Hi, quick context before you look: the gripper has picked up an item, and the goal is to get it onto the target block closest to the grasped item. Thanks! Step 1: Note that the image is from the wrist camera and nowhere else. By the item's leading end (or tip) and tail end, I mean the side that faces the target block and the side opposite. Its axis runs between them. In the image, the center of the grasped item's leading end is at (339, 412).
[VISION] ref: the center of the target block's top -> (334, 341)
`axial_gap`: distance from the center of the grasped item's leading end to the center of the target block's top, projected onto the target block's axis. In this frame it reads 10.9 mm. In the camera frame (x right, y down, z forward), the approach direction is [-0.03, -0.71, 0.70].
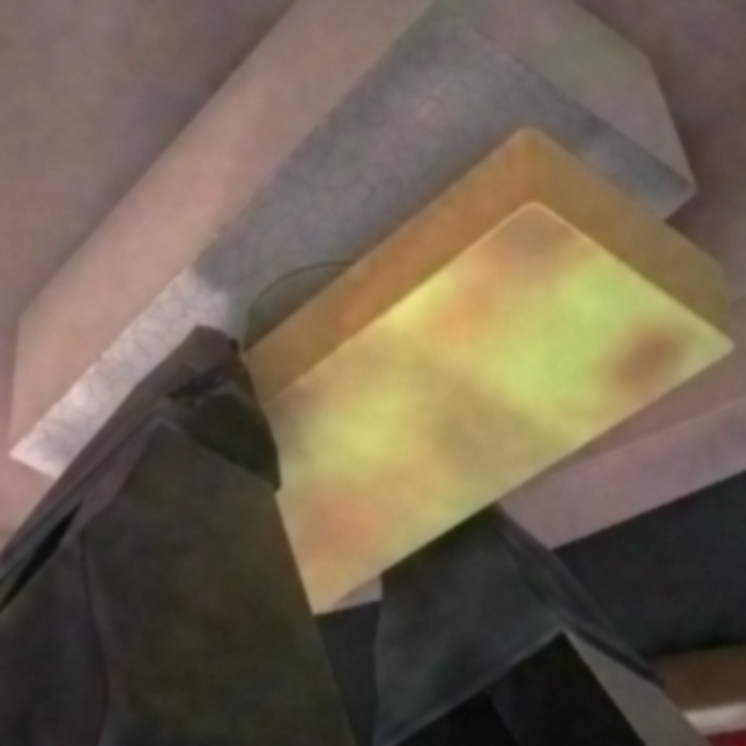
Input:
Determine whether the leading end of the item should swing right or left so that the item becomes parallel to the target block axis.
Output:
Left
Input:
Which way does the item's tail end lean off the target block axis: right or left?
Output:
Left
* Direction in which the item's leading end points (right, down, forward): [0.09, -0.76, 0.64]
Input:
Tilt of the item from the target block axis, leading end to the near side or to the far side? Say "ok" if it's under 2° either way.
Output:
Near side
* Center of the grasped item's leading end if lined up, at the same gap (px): (342, 414)
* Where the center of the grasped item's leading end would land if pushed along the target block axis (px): (331, 338)
